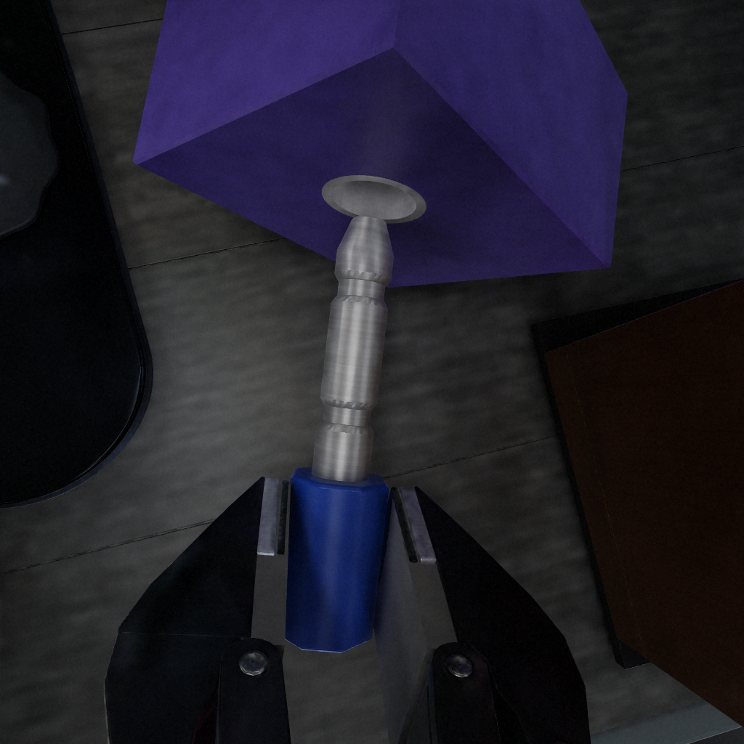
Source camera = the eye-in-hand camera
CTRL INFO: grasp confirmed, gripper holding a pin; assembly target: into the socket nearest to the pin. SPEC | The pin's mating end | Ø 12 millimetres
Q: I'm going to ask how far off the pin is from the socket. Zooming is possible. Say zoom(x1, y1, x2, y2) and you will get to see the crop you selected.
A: zoom(220, 110, 550, 440)
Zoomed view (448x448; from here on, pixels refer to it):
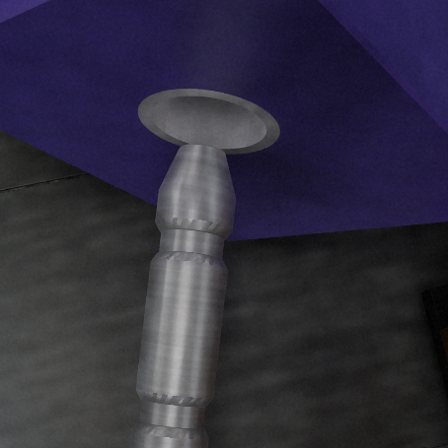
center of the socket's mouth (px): (208, 124)
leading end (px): (202, 150)
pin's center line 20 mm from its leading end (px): (187, 278)
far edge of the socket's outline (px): (205, 147)
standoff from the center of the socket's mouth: 3.4 mm
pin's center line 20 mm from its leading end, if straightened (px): (183, 275)
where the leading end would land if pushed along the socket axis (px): (205, 129)
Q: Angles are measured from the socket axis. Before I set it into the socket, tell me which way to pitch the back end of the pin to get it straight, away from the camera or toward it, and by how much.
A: Toward the camera by 6°
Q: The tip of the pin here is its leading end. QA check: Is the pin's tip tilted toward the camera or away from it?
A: The tip is tilted 6° toward the camera.
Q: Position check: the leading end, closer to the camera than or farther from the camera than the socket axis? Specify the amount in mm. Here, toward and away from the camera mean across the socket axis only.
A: 1.9 mm farther
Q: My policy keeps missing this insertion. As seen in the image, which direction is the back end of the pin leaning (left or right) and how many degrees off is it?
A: Right, 2 degrees
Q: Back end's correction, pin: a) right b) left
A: b
